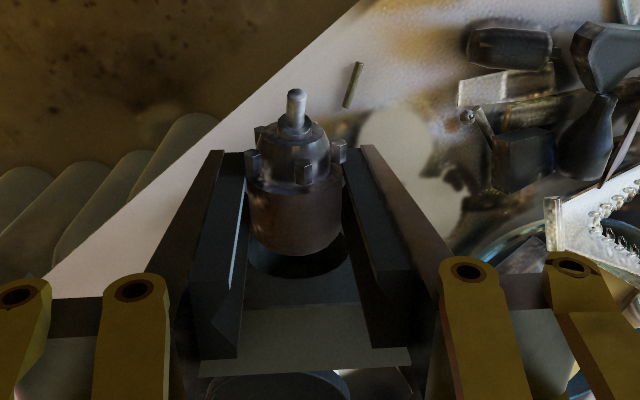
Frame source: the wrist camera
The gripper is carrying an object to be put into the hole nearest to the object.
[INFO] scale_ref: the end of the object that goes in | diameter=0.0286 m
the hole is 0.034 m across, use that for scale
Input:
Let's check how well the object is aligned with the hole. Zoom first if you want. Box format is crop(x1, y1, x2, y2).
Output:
crop(170, 30, 500, 360)
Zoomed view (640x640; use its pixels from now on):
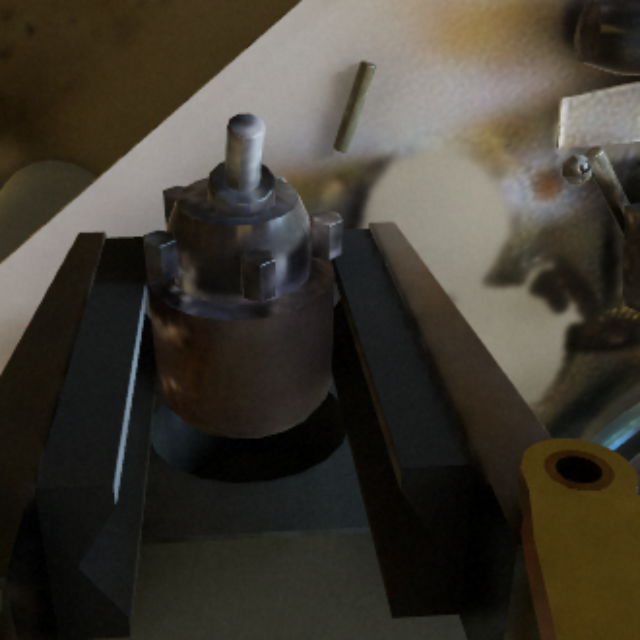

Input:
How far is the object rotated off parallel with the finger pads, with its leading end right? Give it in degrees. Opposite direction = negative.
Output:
1
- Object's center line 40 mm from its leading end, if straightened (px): [234, 157]
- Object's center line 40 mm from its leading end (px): [236, 167]

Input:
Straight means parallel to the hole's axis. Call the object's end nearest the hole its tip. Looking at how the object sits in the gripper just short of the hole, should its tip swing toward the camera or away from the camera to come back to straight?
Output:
Its tip should swing 6° toward the camera.
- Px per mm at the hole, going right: 5.8
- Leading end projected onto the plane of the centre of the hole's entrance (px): [247, 422]
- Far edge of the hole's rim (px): [246, 372]

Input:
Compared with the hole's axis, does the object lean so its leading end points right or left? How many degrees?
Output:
0°
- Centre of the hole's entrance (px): [249, 422]

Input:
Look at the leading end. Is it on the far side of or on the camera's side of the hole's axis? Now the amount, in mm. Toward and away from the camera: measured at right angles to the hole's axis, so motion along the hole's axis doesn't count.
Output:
Far side, 0.1 mm
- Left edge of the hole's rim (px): [148, 427]
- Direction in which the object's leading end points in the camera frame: [0.01, 0.83, 0.55]
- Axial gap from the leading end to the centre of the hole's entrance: 6.8 mm
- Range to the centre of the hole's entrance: 15.5 cm
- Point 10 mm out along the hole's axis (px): [246, 372]
